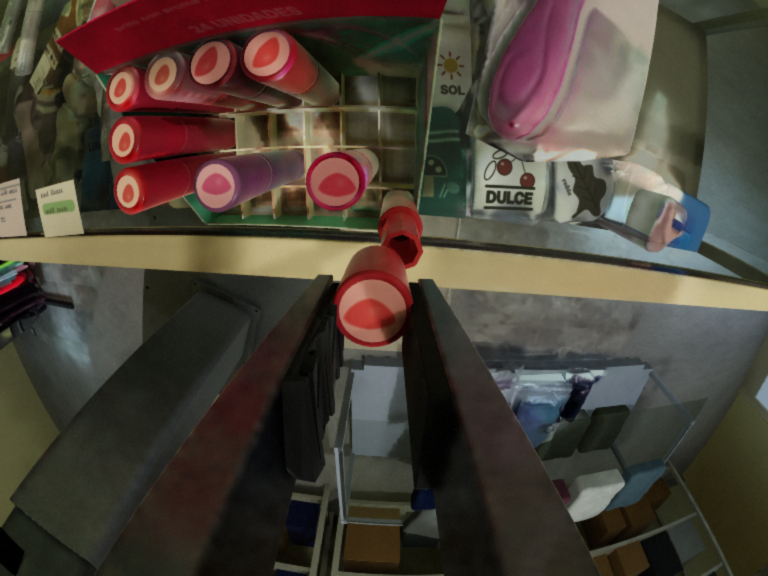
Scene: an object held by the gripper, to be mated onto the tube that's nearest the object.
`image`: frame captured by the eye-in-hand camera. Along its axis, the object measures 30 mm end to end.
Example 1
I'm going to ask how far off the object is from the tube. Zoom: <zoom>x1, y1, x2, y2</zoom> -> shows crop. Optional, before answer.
<zoom>290, 210, 460, 380</zoom>
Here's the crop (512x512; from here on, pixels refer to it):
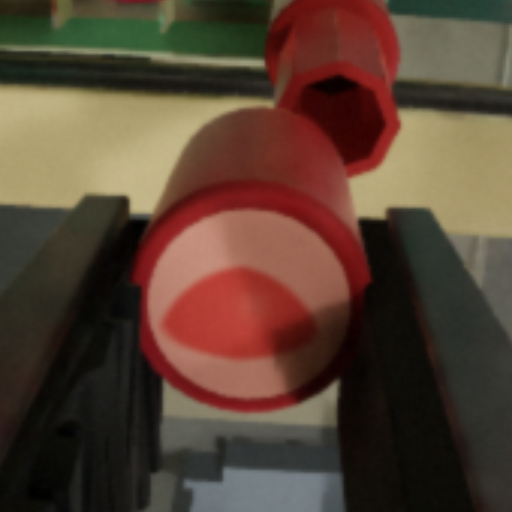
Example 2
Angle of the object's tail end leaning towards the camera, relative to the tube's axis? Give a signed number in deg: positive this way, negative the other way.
+7
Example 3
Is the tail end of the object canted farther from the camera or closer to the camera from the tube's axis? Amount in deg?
Closer, 7°
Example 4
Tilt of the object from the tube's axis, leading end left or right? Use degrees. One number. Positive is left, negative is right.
+1
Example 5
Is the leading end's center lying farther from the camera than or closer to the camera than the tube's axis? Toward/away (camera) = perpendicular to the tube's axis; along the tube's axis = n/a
Farther
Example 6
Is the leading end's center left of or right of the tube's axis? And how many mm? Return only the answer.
Left, 7.1 mm
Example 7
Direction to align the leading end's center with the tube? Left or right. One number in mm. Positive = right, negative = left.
+7.1
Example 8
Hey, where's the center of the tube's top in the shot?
[336, 123]
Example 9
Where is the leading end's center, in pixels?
[259, 192]
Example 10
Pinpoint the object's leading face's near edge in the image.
[262, 105]
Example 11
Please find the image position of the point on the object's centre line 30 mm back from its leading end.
[248, 306]
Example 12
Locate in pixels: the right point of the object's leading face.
[348, 196]
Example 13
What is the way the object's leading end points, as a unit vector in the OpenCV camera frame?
[0.00, -0.30, 0.96]
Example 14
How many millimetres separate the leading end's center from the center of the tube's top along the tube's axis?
6.5 mm
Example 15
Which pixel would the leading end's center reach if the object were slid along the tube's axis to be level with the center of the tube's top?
[263, 169]
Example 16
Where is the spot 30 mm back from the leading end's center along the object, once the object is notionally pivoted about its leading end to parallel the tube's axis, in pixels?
[237, 353]
